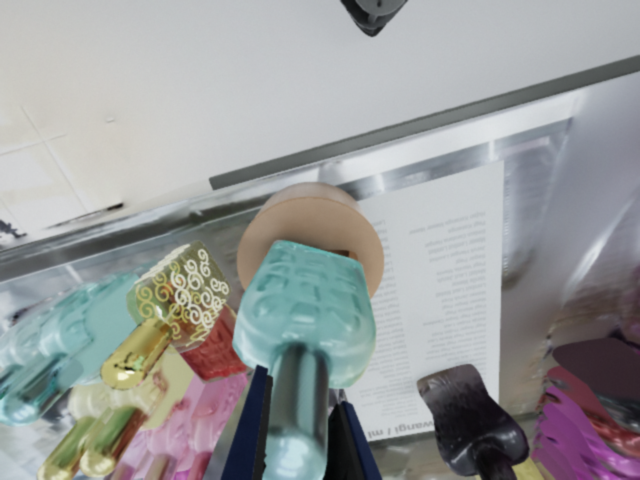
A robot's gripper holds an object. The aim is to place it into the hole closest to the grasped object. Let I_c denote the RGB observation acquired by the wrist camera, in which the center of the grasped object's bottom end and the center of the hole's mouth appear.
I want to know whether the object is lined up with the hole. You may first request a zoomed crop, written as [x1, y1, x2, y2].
[150, 120, 510, 480]
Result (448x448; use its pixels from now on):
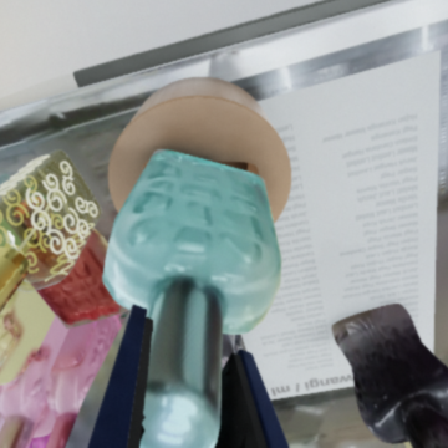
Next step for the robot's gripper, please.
Swing the object's back end 4° to the right, pivoting on its leading end. Twist it 14° anticlockwise, as seen from its back end. Move the object 2.5 mm to the left and 5.1 mm further from the camera. Then slide it straight in.
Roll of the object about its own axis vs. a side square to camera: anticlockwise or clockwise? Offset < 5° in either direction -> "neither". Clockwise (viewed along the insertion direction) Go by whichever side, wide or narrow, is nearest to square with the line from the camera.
Clockwise
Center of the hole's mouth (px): [200, 185]
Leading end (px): [205, 182]
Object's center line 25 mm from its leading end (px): [201, 209]
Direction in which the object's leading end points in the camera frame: [0.05, -0.37, 0.93]
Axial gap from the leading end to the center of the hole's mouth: 5.6 mm
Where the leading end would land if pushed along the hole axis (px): [205, 177]
